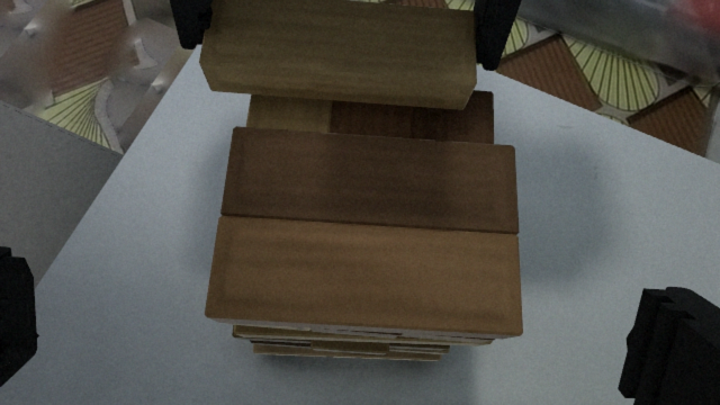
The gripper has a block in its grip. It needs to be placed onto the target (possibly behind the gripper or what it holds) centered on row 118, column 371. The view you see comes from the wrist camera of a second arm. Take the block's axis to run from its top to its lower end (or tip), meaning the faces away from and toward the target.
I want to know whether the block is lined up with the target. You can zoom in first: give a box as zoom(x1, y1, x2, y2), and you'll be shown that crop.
zoom(170, 0, 520, 350)
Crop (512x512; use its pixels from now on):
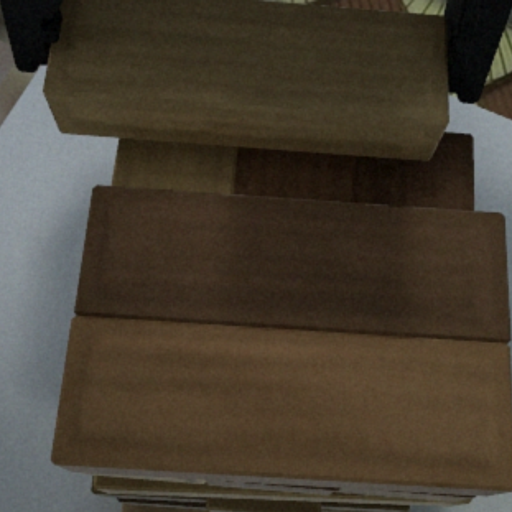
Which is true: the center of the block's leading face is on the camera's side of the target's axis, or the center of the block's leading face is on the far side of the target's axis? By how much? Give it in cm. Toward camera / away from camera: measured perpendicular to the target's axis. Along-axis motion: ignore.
1.37 cm to the far side
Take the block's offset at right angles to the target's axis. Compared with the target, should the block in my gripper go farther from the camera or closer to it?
It should go closer to the camera.
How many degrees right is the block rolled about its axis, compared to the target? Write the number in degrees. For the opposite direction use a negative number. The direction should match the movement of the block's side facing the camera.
1
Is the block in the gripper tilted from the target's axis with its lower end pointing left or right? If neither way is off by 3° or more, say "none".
none
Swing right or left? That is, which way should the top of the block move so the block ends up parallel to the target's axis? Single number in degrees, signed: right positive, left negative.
-1
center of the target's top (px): (295, 173)
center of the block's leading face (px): (250, 96)
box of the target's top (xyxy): [228, 114, 358, 236]
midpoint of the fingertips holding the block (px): (252, 62)
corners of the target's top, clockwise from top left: (239, 114), (358, 123), (355, 236), (228, 226)
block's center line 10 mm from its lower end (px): (251, 62)
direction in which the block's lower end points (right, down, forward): [-0.06, 0.32, 0.95]
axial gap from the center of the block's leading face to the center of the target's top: 0.27 cm
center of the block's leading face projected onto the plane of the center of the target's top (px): (250, 104)
